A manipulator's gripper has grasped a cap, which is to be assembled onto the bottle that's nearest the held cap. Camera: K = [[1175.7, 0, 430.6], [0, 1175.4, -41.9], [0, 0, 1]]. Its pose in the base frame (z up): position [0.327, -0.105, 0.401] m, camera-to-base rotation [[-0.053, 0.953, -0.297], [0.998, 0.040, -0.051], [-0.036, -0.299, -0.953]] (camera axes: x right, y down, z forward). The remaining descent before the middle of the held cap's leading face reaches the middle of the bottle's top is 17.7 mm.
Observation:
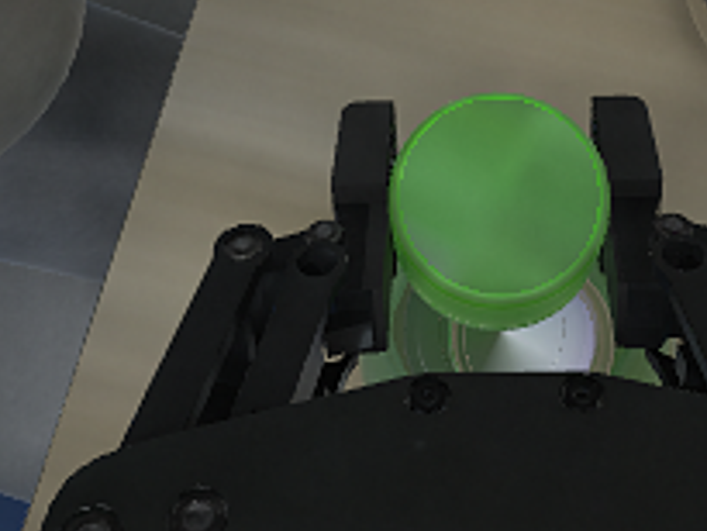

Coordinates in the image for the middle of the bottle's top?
[534, 338]
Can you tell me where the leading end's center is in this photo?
[496, 224]
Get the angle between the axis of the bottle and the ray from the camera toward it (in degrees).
2.7
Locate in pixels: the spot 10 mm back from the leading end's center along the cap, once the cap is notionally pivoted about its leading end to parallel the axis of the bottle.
[497, 218]
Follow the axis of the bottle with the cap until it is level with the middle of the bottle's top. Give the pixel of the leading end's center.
[494, 233]
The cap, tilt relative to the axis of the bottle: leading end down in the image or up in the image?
down
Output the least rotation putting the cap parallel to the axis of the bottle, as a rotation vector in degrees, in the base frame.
[-1, 9, 0]
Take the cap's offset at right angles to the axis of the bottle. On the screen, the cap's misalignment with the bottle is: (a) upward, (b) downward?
(a) upward
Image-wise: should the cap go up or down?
Down
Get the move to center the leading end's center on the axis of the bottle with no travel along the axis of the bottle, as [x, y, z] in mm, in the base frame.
[15.6, 6.8, 0.0]
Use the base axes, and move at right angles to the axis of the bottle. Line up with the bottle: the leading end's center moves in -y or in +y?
+y
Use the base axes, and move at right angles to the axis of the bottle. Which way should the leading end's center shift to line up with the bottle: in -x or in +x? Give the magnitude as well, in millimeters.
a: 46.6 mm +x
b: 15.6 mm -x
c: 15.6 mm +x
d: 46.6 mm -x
c
